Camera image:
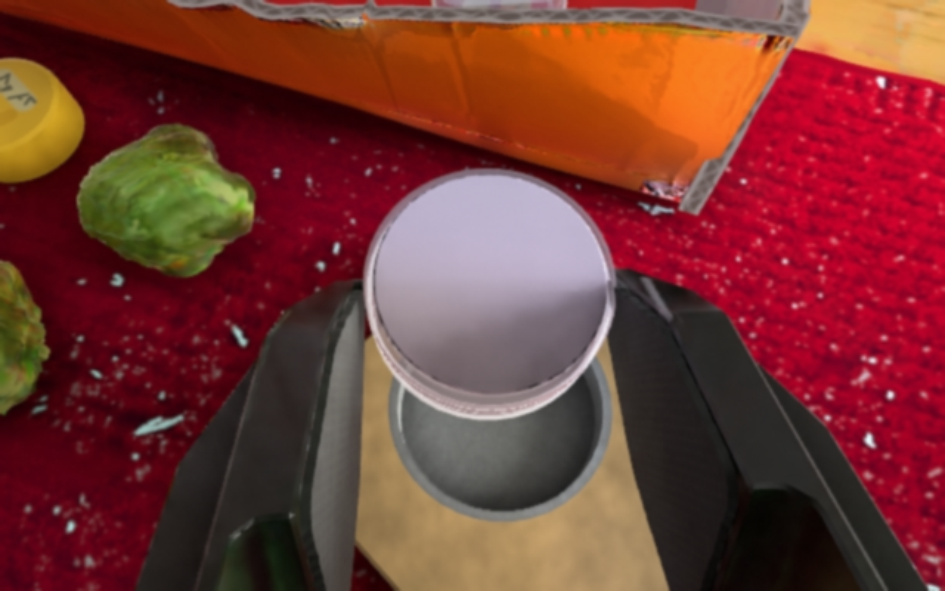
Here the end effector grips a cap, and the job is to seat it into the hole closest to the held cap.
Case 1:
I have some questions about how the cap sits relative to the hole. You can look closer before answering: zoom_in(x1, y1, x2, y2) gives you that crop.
zoom_in(130, 81, 640, 591)
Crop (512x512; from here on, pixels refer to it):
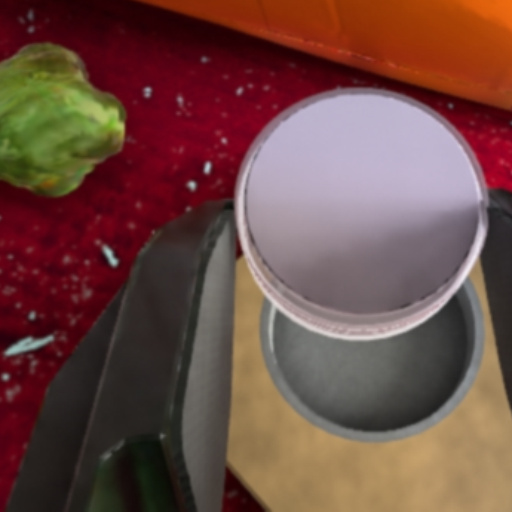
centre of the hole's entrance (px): (372, 324)
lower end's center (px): (357, 226)
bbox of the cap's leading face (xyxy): [243, 124, 471, 341]
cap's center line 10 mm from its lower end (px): (361, 205)
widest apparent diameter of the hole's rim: 207 px
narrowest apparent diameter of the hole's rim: 201 px
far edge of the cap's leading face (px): (377, 126)
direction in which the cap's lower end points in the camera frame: [-0.04, 0.34, 0.94]
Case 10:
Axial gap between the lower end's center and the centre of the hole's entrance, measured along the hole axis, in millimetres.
Hard to tell from nearly end-on: roughly 24 to 38 mm. A side view would help.
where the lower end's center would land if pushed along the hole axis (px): (351, 278)
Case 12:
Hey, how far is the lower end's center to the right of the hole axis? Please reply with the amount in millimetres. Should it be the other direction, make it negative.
-5.9
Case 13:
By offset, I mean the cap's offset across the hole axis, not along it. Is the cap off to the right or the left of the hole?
It's off to the left.
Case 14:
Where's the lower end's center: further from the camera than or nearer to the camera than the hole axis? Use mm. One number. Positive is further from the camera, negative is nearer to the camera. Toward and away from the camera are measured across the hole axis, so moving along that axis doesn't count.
8.5
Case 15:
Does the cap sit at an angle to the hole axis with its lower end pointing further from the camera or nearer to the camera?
further
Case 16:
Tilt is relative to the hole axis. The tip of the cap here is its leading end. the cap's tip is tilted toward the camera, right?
no
